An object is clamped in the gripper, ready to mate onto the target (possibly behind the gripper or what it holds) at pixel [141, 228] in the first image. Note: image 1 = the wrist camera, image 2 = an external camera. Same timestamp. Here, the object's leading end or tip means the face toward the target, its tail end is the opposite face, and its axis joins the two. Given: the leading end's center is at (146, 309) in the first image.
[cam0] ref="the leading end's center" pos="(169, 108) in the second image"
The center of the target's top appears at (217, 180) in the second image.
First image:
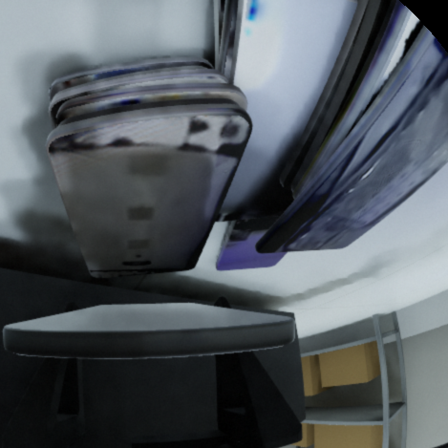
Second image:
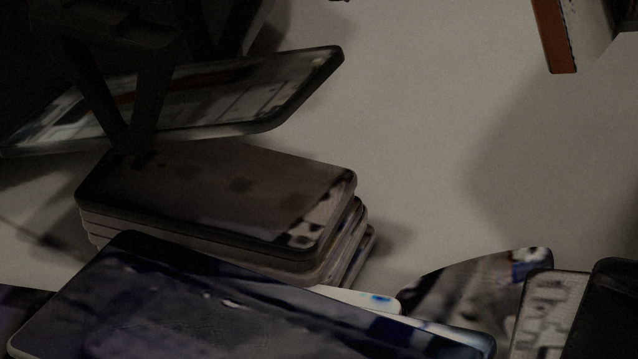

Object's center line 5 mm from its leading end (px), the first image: (147, 318)

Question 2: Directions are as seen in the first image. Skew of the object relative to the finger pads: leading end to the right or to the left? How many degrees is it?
0 deg
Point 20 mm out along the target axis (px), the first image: (142, 264)
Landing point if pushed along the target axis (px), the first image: (144, 247)

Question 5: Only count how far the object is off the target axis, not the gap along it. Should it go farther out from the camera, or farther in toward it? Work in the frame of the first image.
Farther in toward the camera, 21 mm.

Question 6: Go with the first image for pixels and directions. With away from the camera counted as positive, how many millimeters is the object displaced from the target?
21 mm
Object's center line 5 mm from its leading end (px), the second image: (165, 98)

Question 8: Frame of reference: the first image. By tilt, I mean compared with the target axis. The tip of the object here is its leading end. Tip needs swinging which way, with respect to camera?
Away from the camera.

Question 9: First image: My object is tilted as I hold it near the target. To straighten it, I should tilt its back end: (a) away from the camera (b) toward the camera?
b
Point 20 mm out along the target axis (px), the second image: (213, 144)

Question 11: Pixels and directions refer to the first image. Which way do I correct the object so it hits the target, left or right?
left

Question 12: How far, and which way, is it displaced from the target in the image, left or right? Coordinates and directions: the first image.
1 mm right
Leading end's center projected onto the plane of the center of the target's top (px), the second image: (177, 173)

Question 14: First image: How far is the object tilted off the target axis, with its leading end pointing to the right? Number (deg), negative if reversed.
1

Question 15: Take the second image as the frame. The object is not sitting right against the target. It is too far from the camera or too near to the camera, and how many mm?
Too far from the camera, by 10 mm.

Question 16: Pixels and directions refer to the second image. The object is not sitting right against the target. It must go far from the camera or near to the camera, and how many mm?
Near to the camera, by 10 mm.
